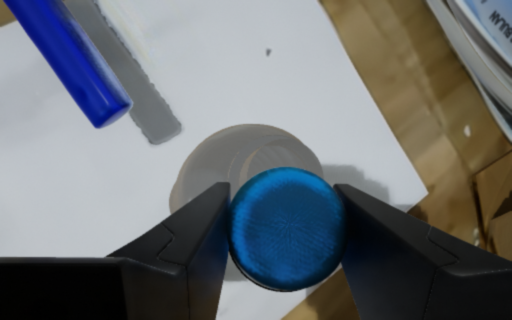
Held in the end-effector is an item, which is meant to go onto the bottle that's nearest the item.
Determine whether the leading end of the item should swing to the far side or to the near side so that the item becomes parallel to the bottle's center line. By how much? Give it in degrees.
near side, 15 deg
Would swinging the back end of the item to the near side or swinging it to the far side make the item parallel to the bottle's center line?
far side
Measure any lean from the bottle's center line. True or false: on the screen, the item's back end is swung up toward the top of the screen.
True
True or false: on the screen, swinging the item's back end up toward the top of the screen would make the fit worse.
True
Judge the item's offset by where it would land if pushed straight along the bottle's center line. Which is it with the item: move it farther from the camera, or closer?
Move it farther from the camera, 3 mm.
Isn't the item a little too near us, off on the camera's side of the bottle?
Yes
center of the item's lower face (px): (281, 233)
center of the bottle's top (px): (286, 179)
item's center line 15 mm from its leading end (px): (288, 224)
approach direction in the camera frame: [-0.29, 0.08, 0.95]
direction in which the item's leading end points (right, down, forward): [-0.05, 0.33, 0.94]
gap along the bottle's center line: 8 mm
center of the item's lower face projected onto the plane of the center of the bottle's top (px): (272, 230)
